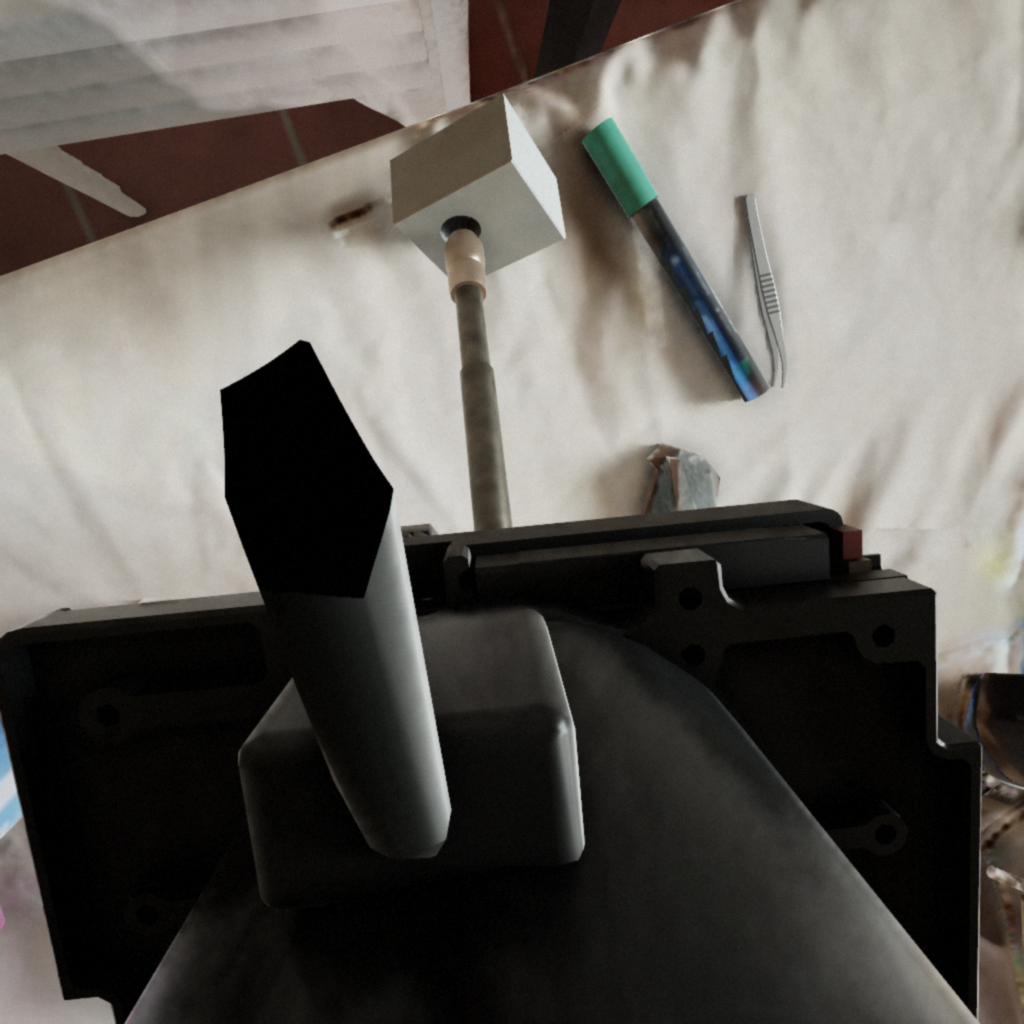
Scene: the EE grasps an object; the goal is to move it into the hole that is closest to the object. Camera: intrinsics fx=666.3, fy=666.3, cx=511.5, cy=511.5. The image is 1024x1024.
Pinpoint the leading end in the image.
[462, 238]
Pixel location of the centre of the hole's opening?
[460, 231]
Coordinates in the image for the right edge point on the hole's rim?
[481, 229]
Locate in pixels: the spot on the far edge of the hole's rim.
[462, 246]
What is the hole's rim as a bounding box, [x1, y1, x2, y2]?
[440, 215, 481, 245]
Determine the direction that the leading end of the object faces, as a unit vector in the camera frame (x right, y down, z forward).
[-0.11, -0.89, 0.45]
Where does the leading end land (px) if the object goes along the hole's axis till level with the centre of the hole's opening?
[461, 231]
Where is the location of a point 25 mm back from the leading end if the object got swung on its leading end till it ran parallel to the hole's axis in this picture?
[468, 299]
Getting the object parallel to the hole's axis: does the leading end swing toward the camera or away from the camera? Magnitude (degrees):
7° toward
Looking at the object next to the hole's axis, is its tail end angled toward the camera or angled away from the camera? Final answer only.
Toward
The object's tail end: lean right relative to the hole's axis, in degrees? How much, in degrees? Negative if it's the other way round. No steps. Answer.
0
